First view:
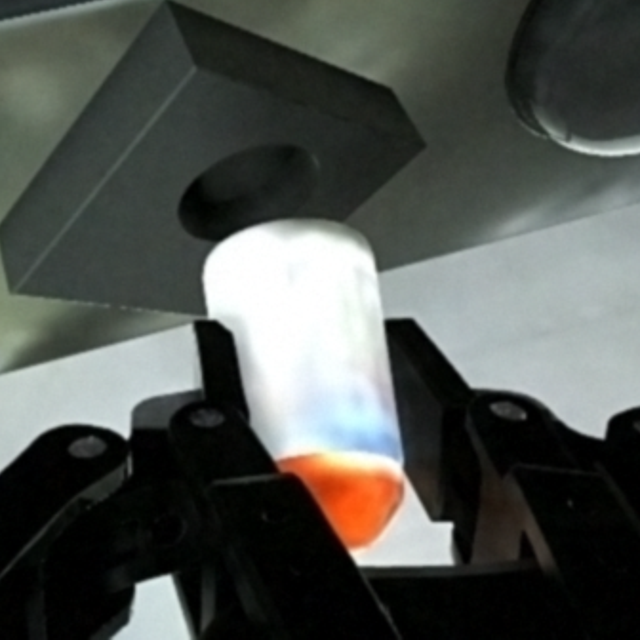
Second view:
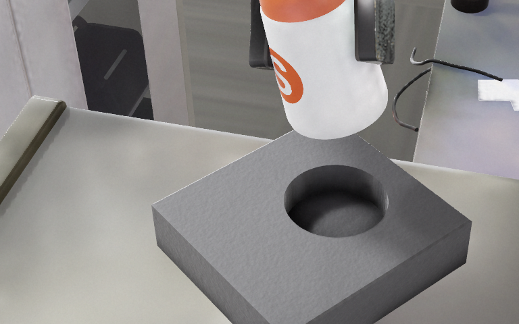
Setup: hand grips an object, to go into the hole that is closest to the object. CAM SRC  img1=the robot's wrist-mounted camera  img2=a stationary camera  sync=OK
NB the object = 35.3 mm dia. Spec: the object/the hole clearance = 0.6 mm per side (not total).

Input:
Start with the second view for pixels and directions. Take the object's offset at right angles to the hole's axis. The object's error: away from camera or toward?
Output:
Away from the camera.
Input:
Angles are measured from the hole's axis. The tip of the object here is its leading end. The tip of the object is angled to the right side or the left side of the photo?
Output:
It is angled to the right side.
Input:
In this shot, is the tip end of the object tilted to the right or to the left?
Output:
It's tilted to the right.
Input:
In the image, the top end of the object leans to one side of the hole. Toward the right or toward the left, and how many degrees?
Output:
Toward the left, 14°
